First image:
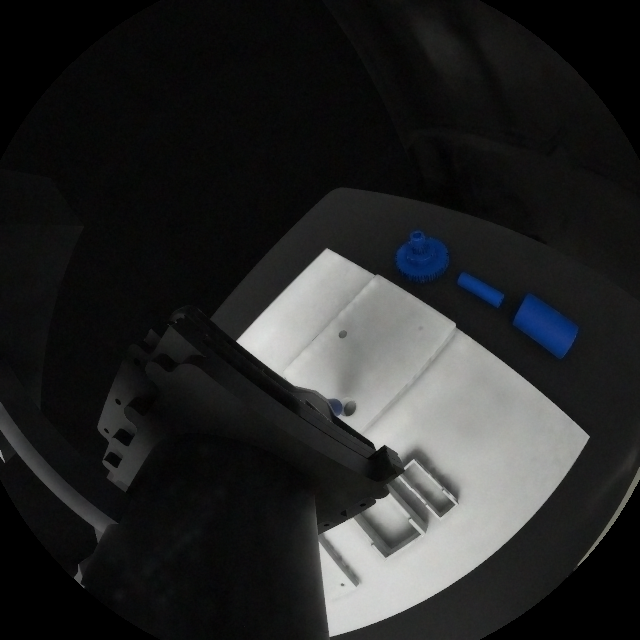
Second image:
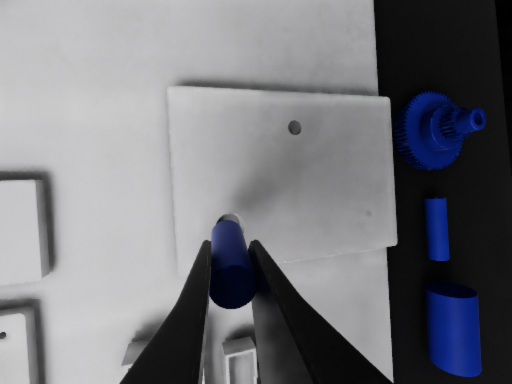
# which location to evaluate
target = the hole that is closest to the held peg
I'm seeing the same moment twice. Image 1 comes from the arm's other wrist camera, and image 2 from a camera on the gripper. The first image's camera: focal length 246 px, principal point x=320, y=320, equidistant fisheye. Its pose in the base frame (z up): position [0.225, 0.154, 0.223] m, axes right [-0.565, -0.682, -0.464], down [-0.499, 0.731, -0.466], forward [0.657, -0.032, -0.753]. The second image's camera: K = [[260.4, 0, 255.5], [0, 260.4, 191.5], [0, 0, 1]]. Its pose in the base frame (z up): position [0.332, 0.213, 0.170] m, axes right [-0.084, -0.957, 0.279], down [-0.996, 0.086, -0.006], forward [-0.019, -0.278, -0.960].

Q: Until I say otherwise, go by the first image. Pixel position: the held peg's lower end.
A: x=333, y=407
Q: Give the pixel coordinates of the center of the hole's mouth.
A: x=347, y=406
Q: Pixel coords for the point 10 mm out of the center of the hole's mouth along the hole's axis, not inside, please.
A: x=342, y=405
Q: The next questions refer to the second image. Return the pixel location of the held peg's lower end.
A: x=227, y=234
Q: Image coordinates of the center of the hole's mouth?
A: x=230, y=227
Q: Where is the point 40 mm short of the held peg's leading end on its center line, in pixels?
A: x=231, y=274
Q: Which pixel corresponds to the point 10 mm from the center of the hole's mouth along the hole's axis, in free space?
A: x=233, y=230
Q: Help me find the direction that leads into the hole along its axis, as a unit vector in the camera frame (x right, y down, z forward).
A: [-0.28, 0.01, 0.96]
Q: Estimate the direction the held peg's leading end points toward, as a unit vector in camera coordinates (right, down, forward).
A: [-0.15, -0.19, 0.97]
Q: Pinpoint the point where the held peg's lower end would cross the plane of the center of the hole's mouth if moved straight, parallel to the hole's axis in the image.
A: x=221, y=229
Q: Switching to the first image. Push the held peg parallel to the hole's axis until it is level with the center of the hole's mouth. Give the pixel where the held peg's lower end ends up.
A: x=342, y=411
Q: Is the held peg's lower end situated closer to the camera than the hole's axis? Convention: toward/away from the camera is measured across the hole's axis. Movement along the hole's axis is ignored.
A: no
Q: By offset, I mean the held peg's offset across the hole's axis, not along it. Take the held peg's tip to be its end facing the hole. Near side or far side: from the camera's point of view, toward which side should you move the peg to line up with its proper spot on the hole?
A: Near side
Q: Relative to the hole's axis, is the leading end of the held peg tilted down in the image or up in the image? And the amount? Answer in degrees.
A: Can't tell exactly from this view: somewhere between 16° up and 16° down. I'd look again from closer, or from another side.
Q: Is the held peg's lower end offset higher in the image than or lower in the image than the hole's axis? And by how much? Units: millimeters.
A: lower, 5.1 mm
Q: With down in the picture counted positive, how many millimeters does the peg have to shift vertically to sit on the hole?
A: -5.1 mm
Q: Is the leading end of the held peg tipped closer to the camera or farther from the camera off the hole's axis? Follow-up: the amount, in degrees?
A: Unclear from this view: somewhere between 21° closer and 11° farther. A closer look or another angle would help.
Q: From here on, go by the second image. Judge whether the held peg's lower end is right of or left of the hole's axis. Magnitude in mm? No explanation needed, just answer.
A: left, 5.4 mm
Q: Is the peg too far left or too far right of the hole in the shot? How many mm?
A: Left, 5.4 mm
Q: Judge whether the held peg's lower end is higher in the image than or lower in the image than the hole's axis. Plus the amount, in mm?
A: lower, 0.8 mm
